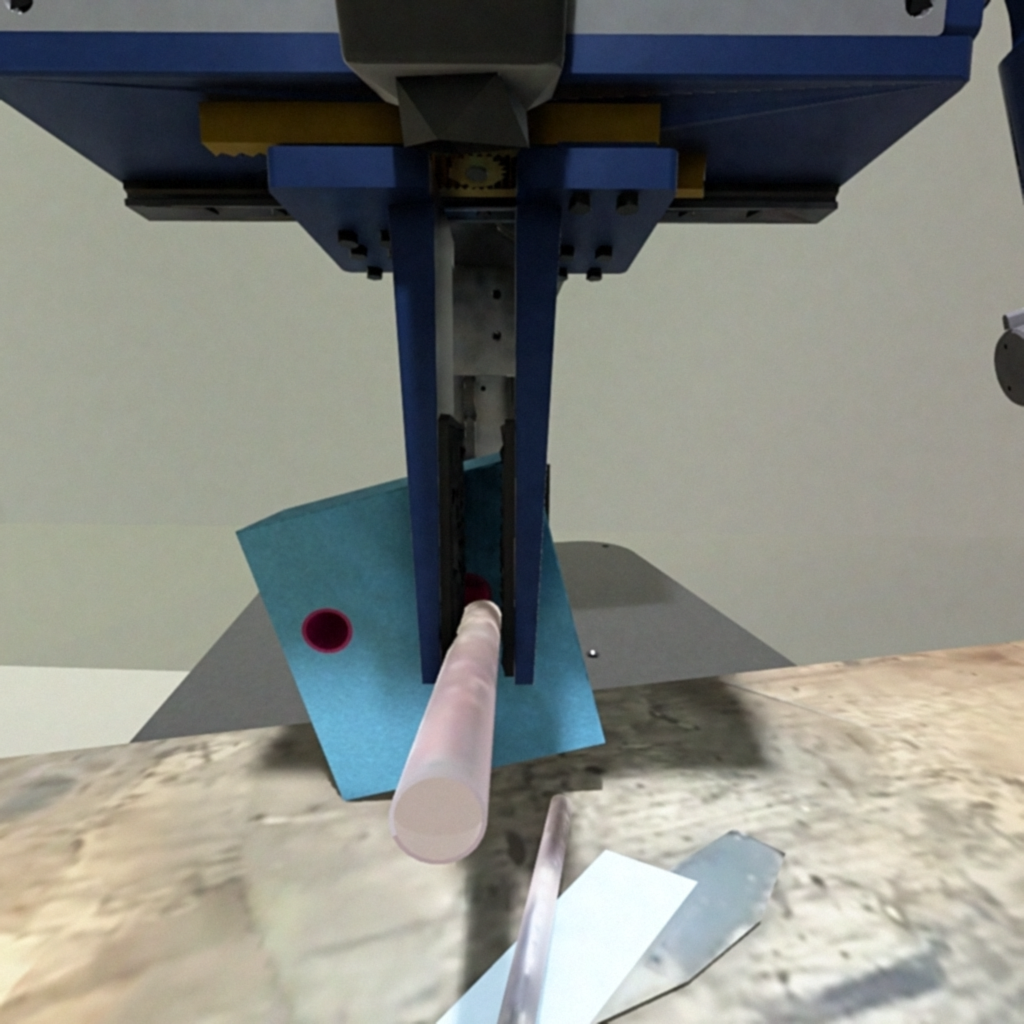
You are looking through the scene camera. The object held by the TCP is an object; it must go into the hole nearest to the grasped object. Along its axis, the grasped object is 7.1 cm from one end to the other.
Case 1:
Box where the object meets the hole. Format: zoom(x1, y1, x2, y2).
zoom(370, 540, 590, 760)
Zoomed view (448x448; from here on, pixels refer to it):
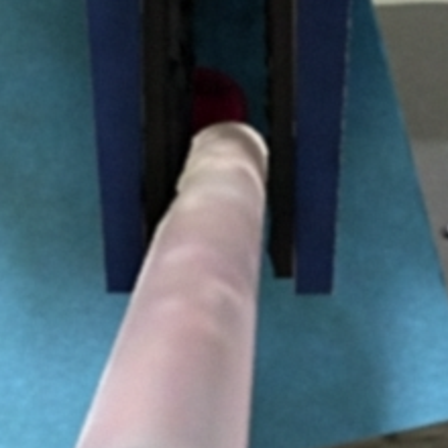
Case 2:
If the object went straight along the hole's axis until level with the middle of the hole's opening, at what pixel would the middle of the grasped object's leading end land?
(229, 140)
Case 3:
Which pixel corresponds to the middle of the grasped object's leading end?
(225, 160)
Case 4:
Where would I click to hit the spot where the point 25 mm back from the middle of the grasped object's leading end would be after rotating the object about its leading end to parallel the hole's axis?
(207, 270)
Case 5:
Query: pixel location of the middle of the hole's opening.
(195, 114)
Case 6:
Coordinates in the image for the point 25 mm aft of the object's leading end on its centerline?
(209, 235)
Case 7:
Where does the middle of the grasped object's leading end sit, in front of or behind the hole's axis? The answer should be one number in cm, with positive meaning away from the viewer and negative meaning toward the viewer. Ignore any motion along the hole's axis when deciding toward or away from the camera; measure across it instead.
+0.26
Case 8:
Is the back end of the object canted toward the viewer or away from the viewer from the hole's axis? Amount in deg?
toward, 8°
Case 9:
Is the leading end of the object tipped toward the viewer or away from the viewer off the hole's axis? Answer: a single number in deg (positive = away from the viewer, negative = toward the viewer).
+8
